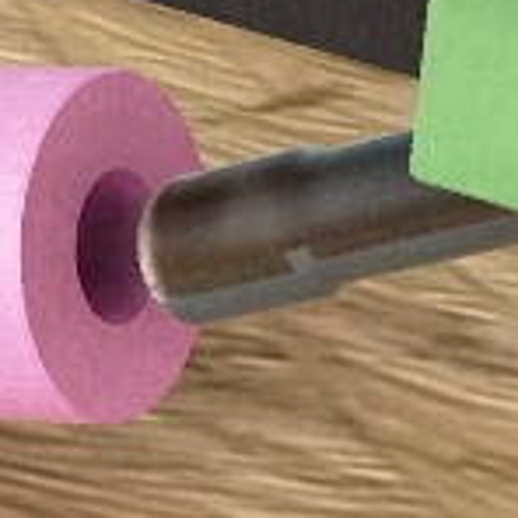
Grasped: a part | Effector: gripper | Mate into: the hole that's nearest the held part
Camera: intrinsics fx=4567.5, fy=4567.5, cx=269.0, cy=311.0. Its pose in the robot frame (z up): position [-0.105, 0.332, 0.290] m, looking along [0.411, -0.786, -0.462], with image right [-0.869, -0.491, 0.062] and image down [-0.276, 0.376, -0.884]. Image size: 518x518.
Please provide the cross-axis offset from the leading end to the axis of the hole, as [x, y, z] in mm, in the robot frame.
[0.0, -1.7, -0.1]
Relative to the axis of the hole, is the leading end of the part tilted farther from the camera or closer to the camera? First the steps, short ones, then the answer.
If it were straight, the part would be seen about 58° from end-on
It's seen about 53° from end-on
Its back end leans 58 - 53 = 5° closer to the camera, so its leading end points farther from the camera
Answer: farther
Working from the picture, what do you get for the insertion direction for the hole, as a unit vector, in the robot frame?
[0.96, 0.00, -0.26]
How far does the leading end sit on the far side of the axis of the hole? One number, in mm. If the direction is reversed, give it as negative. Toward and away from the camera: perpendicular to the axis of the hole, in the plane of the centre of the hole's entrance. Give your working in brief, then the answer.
Leading end at [181, 254], hole at [119, 246]
Gap along the axis ≈ 8.3 mm
Pushed straight in, it lands at [109, 252]
Its miss has a component of 9.3 px closer to the camera
Scale that way ≈ 5.6 px/mm
Offset = 9.3 / 5.6 = 1.7 mm
Answer: -1.7
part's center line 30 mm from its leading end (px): [432, 194]
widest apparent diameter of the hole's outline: 158 px
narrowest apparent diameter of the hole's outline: 86 px
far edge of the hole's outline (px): [161, 247]
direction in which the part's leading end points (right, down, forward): [-0.79, 0.18, 0.59]
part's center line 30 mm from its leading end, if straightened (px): [452, 262]
